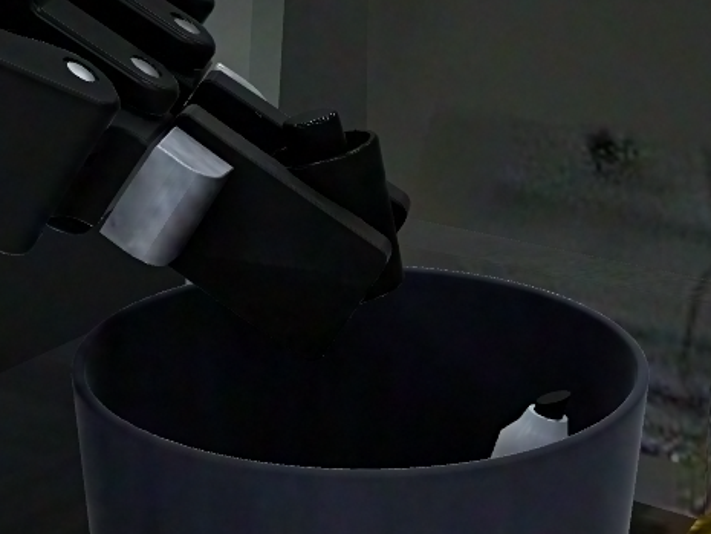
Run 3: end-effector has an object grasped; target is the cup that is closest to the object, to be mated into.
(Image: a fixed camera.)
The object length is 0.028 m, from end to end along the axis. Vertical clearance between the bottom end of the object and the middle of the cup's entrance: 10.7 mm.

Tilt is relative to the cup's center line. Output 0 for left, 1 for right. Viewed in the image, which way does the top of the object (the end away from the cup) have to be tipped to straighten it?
1
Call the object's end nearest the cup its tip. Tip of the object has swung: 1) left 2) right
2
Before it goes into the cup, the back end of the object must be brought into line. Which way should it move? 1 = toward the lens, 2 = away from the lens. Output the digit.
1
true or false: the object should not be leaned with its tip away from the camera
false
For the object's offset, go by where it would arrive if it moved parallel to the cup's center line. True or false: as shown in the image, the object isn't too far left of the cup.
False
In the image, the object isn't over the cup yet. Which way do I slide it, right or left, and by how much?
Right, 0.8 mm
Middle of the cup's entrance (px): (359, 356)
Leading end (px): (354, 290)
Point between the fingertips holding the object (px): (362, 279)
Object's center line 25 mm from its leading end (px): (314, 135)
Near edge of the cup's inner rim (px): (359, 468)
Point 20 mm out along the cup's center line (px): (360, 233)
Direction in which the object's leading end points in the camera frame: [0.25, 0.93, 0.27]
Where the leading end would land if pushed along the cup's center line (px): (354, 356)
